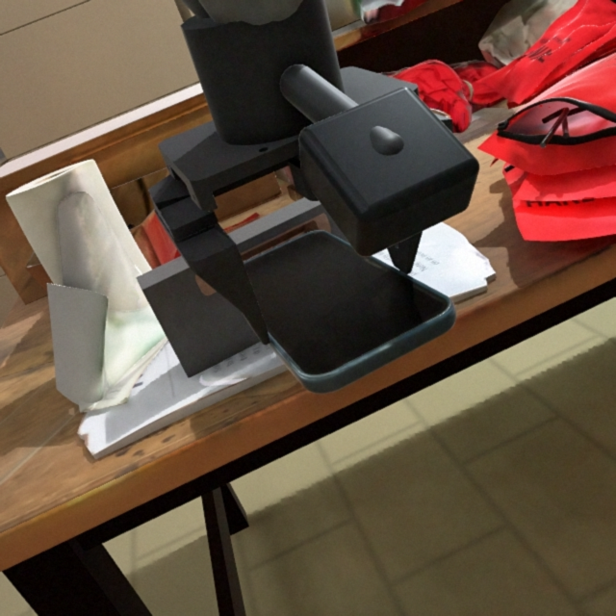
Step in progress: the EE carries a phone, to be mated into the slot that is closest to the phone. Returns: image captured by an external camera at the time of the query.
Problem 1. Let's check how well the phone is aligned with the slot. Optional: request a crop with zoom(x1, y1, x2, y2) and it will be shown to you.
zoom(170, 70, 510, 410)
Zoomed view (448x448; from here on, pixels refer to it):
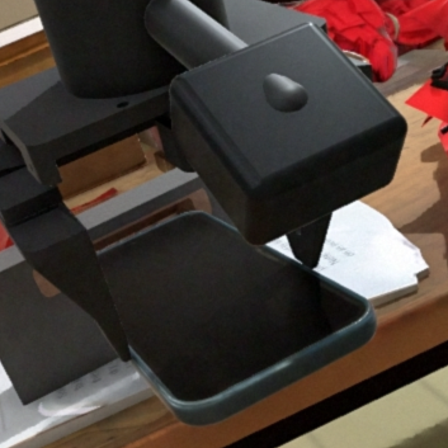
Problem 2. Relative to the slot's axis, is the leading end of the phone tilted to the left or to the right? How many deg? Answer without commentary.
left, 1°
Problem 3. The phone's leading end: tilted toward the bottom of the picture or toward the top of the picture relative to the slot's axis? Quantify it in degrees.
up, 2°
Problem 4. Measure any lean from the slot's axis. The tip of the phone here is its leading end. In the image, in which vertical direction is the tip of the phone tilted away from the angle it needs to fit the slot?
Up
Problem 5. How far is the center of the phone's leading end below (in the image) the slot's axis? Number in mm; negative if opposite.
-0.2
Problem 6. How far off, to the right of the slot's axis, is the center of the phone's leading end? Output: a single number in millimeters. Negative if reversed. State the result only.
0.1
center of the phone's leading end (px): (130, 245)
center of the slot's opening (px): (125, 242)
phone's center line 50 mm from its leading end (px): (165, 272)
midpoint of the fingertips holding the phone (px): (217, 307)
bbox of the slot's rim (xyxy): [49, 199, 197, 287]
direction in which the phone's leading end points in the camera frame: [-0.37, -0.32, 0.87]
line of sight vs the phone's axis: 24°
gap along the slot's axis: 8.6 mm
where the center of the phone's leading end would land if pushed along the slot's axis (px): (125, 242)
